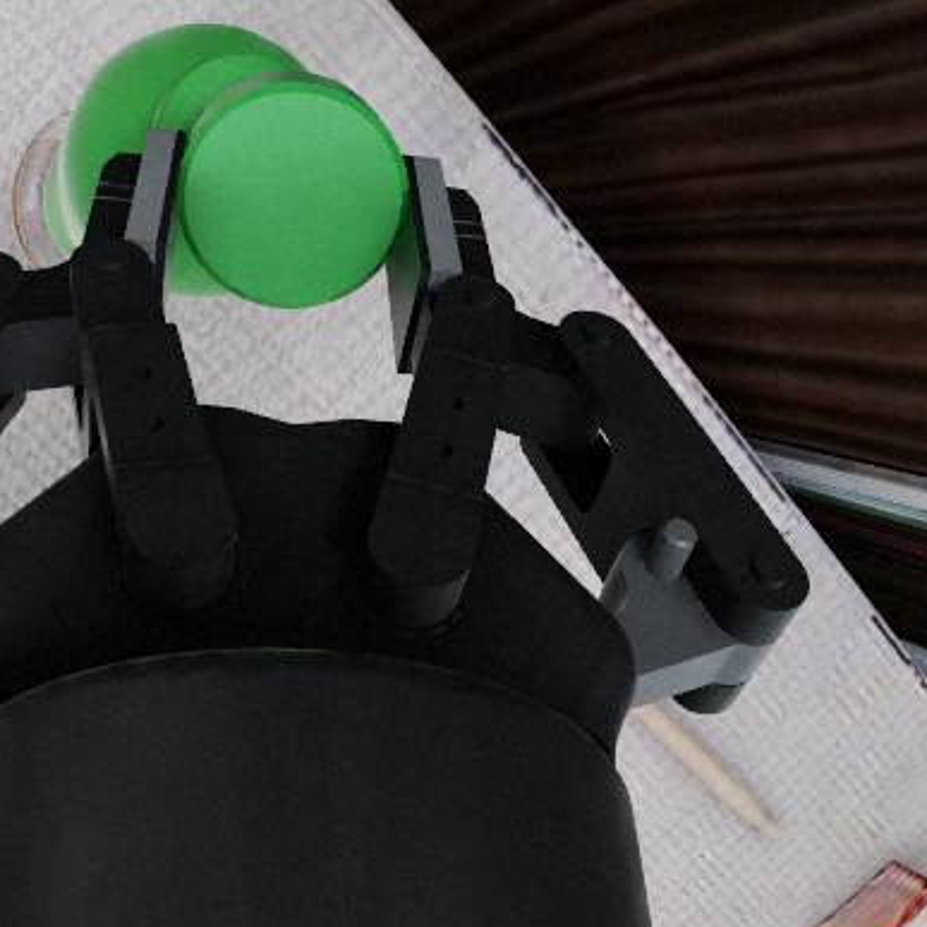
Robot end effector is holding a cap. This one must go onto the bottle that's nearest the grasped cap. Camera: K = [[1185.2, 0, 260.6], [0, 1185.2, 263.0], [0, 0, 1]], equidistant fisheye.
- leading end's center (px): [289, 178]
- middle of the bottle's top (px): [246, 138]
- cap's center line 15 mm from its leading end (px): [292, 196]
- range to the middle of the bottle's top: 22.8 cm
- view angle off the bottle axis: 13°
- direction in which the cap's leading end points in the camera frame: [-0.02, -0.28, 0.96]

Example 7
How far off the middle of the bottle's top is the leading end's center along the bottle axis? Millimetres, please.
Unclear from nearly end-on: roughly 6 to 30 mm. A look from the side would settle it.
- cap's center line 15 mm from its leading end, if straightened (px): [309, 173]
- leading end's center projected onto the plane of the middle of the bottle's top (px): [277, 181]

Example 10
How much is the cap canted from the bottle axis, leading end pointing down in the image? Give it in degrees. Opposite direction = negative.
-16

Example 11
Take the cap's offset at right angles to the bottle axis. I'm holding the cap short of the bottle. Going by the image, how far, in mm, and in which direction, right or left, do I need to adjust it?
6 mm, left

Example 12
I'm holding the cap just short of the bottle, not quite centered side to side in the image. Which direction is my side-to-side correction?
Leftward.

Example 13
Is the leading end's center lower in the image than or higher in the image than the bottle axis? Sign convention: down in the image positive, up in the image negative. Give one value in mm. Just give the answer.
8

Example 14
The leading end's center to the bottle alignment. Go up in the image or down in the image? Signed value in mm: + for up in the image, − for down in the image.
8
